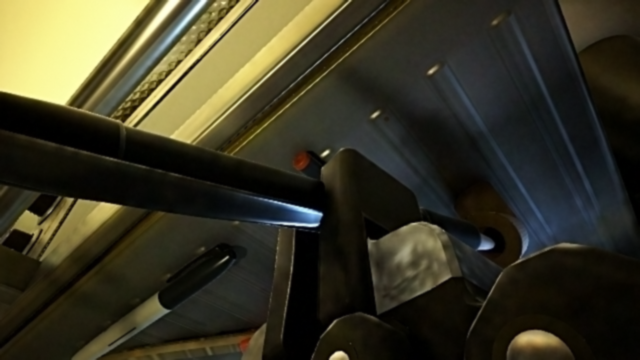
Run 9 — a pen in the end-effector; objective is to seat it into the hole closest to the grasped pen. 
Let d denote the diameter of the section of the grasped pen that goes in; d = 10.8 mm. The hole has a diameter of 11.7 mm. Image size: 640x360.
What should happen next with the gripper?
Swing the pen's rear end 14 degrees right and 8 degrees down in the image, pivoting on its leading end. Move the pen 1.8 mm left. Then push it straight in.
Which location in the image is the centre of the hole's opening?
(486,243)
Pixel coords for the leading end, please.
(490,244)
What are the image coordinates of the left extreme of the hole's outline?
(469,242)
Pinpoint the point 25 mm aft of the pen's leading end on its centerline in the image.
(456,236)
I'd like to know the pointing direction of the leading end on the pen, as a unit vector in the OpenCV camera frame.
[0.71, 0.20, 0.67]
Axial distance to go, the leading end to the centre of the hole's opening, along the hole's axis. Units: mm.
Unclear from nearly end-on: about 0 to 8 mm. A side view would help.
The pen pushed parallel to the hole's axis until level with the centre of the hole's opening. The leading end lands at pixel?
(492,243)
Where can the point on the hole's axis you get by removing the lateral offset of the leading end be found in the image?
(485,243)
